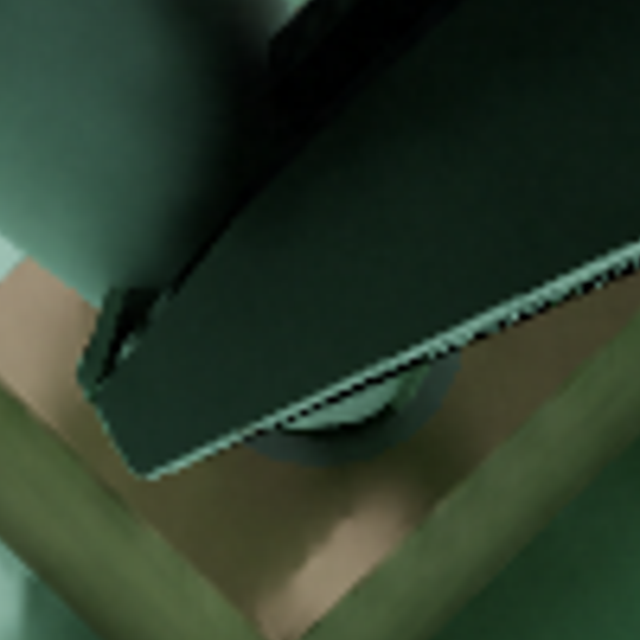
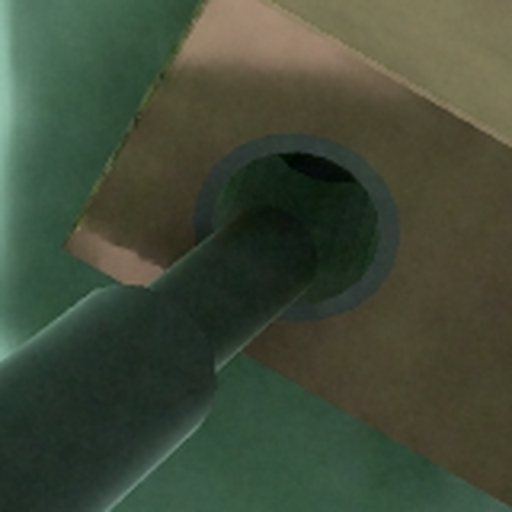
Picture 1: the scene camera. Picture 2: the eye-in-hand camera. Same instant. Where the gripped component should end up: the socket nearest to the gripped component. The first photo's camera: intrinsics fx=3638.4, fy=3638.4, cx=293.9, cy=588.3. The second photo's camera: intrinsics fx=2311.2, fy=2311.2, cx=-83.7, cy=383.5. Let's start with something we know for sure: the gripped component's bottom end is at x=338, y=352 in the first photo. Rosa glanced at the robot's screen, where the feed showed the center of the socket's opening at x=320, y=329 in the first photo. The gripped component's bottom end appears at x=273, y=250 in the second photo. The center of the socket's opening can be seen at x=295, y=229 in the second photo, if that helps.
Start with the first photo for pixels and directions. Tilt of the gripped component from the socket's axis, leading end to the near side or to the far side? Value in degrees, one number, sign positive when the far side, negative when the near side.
14
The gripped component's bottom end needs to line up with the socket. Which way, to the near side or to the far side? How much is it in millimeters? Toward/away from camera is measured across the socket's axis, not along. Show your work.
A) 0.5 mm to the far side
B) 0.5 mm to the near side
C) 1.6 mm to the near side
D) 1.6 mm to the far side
The first photo: leading end at x=338, y=352, socket at x=320, y=329
The second photo: leading end at x=273, y=250, socket at x=295, y=229
Let g be the gap along the axis, d the offset away from the first photo's camera, and s the offset to the right in the first photo
s ≈ 1.1 mm
In the first photo it looks -1.1 mm out along the axis: 0.33 g + 0.94 d - 0.01 s = -1.1
In the second photo it looks 2.1 mm out along the axis: 0.43 g - 0.38 d + 0.82 s = 2.1
Solving: g = 1.3 mm, d = -1.6 mm
=> D
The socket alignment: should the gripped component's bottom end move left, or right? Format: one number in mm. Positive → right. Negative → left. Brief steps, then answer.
Leading end at x=338, y=352, socket at x=320, y=329
Gap along the axis ≈ 1.2 mm
Pushed straight in, it lands at x=337, y=360
Its miss has a component of 20.6 px right
Scale that way ≈ 18.38 px/mm
Offset = 20.6 / 18.38 = 1.1 mm
=> -1.1
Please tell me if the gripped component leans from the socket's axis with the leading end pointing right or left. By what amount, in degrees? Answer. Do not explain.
Right, 5°
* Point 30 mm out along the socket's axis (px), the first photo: x=345, y=118
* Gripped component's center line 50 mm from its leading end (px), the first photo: x=238, y=232
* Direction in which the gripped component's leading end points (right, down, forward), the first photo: [0.09, 0.03, 1.00]
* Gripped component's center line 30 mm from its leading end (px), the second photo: x=92, y=403
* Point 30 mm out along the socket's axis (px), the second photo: x=228, y=418
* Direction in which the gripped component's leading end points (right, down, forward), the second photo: [0.52, -0.38, 0.77]
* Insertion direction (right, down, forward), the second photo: [0.28, -0.47, 0.84]
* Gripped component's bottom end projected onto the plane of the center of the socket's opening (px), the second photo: x=275, y=244
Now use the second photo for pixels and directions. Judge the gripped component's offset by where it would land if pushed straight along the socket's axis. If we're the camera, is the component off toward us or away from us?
away from us
